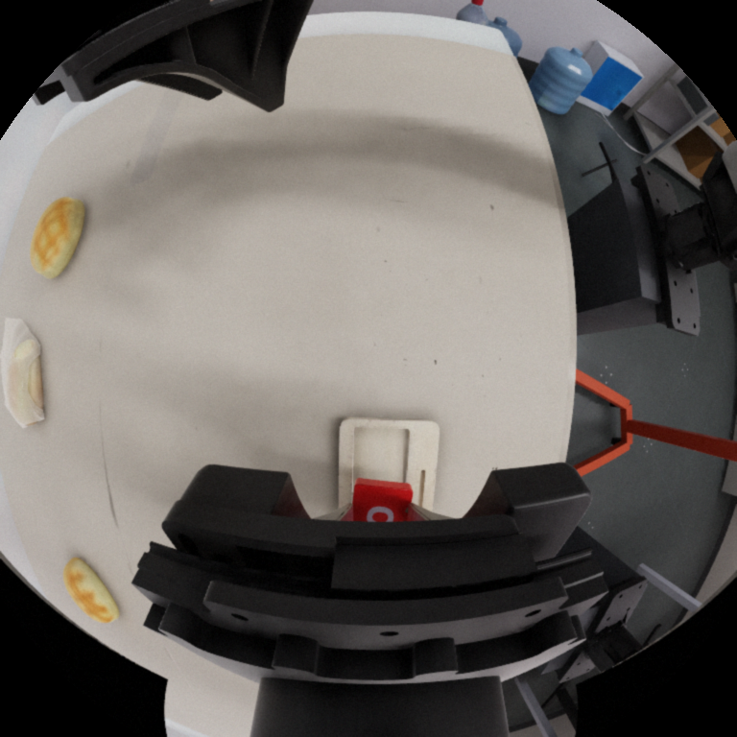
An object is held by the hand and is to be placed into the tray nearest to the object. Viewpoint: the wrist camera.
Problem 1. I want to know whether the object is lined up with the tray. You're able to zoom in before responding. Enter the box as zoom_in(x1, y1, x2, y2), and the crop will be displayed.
zoom_in(300, 420, 490, 610)
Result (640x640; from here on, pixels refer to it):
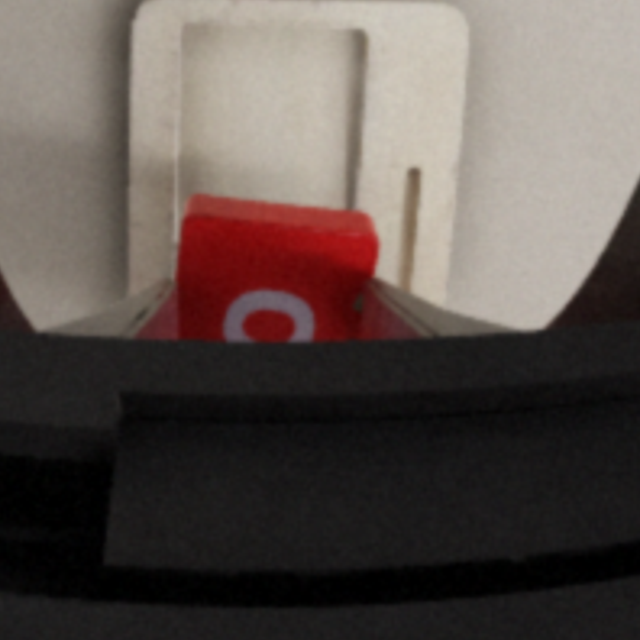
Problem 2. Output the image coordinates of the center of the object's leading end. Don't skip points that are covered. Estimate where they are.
[269, 287]
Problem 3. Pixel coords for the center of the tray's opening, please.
[266, 204]
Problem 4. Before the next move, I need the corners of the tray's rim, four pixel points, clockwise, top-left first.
[179, 21], [369, 27], [345, 362], [171, 357]
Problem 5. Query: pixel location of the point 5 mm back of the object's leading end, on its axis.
[269, 300]
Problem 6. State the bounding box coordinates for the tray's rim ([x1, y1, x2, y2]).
[171, 21, 369, 362]
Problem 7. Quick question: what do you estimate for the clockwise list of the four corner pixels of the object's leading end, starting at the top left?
[186, 191], [376, 211], [346, 372], [166, 353]
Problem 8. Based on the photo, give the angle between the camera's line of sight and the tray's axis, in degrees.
22
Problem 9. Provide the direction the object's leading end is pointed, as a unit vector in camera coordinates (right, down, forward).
[0.03, -0.01, 1.00]
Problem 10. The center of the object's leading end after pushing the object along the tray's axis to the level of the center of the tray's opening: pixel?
[267, 238]
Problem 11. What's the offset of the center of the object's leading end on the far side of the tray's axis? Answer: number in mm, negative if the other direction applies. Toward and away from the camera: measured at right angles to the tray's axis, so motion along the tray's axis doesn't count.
7.0
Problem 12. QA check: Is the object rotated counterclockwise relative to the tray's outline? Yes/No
No
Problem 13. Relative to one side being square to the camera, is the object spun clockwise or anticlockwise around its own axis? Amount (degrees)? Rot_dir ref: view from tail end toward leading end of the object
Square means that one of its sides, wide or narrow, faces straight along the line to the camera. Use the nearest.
9° clockwise
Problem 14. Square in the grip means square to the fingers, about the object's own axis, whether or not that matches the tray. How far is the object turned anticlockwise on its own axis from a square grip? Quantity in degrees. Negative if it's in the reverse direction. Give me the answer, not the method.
-7
